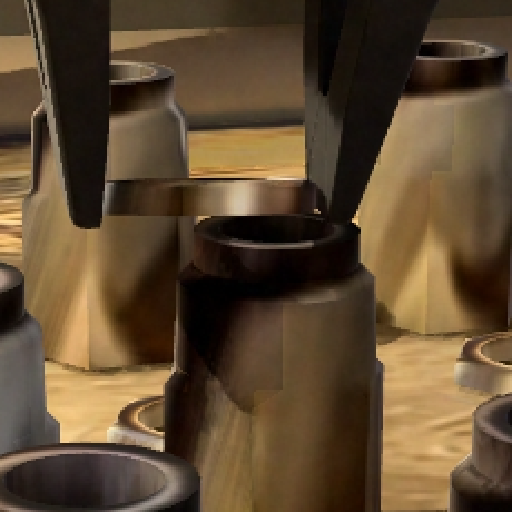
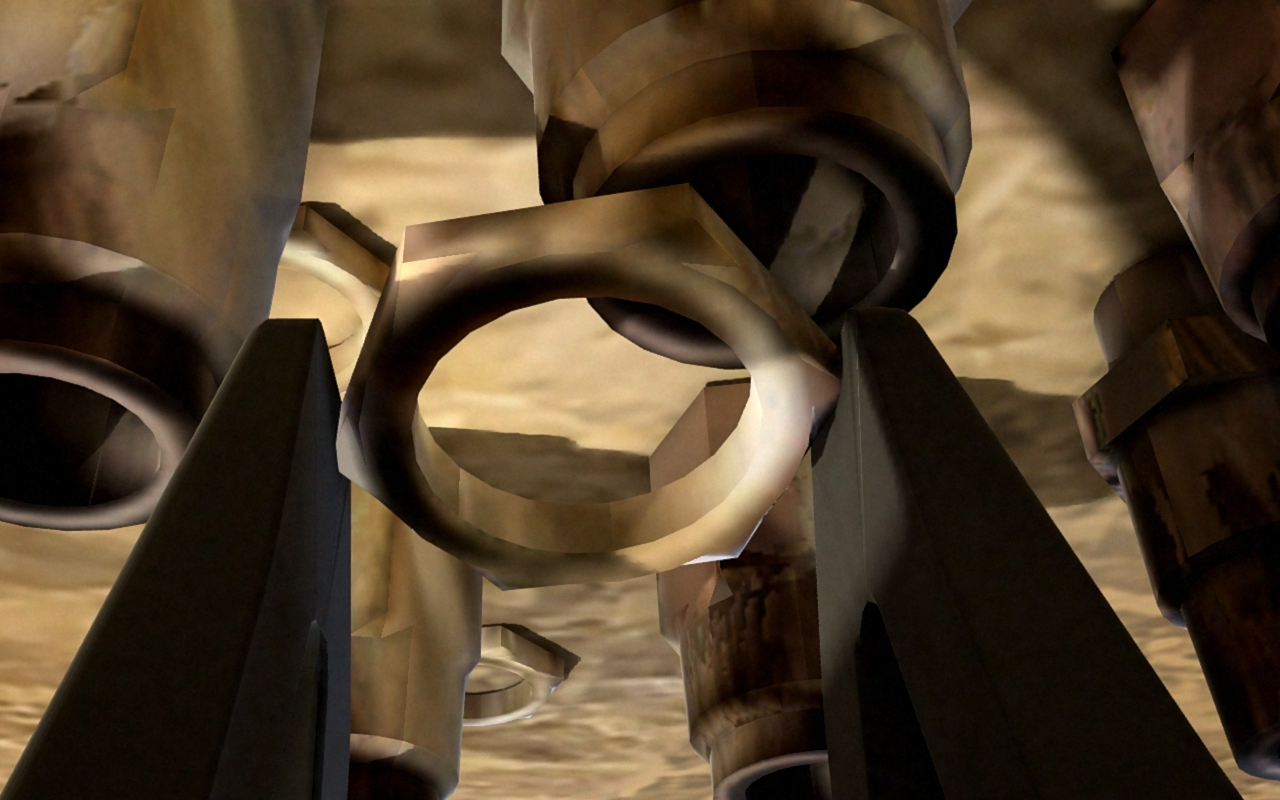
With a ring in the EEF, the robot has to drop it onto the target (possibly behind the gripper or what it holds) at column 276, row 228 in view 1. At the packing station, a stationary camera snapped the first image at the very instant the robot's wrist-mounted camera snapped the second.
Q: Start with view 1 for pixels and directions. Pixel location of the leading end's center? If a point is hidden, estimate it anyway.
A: (207, 212)
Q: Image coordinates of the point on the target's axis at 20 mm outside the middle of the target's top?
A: (278, 72)
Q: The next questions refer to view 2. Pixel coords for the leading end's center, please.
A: (585, 387)
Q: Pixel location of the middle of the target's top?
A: (764, 252)
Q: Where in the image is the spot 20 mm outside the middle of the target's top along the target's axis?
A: (807, 568)
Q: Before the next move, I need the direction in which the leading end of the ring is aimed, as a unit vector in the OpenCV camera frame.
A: [-0.07, -0.67, 0.74]
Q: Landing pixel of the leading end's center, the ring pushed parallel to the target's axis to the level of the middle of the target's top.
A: (583, 331)
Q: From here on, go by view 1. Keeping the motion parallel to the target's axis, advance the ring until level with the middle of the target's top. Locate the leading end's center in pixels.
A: (207, 244)
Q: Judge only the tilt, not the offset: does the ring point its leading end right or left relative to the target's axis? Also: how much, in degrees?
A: 1 degree right
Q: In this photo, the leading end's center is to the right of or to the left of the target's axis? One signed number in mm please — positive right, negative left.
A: -9
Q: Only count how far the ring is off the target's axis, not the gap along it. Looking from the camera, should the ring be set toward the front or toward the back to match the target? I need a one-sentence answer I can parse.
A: It should be set toward the back.
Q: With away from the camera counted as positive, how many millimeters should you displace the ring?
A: 8 mm
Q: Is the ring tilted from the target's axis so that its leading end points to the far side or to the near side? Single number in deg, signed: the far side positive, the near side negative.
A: -12
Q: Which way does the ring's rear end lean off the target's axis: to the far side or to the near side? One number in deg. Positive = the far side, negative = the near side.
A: 12
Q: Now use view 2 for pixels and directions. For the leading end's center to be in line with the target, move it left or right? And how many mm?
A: 11 mm right
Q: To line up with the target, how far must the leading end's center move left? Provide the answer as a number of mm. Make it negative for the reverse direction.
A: -11
